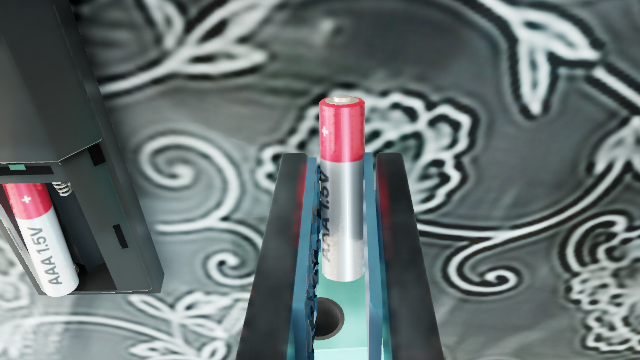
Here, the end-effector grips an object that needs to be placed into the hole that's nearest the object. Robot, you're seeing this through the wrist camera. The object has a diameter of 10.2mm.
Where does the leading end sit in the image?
(343,273)

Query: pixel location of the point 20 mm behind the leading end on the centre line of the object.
(342,197)

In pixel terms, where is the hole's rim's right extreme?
(340,317)

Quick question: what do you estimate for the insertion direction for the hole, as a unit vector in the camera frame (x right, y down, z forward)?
[0.04, 0.71, 0.71]

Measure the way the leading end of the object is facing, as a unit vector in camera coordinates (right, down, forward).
[0.02, 0.94, 0.34]

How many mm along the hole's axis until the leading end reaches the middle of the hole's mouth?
20 mm

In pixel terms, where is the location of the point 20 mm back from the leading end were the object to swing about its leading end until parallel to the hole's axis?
(342,219)

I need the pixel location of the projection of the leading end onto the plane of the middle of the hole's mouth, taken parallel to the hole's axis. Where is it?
(344,319)

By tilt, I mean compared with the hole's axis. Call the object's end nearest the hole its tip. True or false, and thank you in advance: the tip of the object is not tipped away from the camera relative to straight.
True

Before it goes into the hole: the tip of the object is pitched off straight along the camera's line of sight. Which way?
Toward the lens

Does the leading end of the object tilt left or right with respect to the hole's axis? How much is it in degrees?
1 deg left

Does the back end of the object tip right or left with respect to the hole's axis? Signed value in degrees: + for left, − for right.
-1

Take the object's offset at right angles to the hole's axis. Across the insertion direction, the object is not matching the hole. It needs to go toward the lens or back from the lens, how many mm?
Back from the lens, 1 mm.

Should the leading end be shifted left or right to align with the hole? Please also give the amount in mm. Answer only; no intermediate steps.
7 mm left
